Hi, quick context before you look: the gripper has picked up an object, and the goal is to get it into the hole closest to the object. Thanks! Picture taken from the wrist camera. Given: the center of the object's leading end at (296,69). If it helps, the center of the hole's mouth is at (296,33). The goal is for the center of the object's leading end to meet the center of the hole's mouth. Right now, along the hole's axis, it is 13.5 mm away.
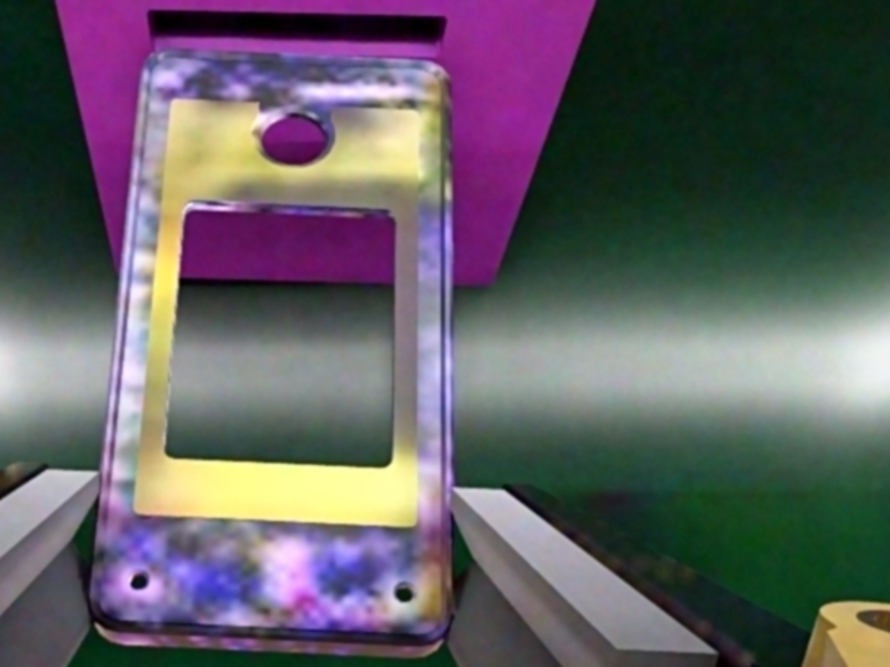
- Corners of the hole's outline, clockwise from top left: (146,9), (448,16), (439,57), (151,50)
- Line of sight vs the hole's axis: 39 degrees
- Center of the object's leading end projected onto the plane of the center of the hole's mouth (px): (298,7)

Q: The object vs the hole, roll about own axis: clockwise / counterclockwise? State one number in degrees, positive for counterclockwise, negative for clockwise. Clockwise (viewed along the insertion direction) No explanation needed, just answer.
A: -1

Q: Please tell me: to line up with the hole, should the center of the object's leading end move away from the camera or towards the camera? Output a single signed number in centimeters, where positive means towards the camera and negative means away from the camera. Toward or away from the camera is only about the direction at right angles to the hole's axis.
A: -0.5

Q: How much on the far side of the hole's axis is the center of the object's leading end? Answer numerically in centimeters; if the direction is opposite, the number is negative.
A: -0.5

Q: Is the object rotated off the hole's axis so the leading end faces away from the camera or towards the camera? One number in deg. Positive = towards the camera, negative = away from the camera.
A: 0

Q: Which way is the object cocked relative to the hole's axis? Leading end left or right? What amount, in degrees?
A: 1 degree right

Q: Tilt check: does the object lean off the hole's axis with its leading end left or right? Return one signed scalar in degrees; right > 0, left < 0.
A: 1
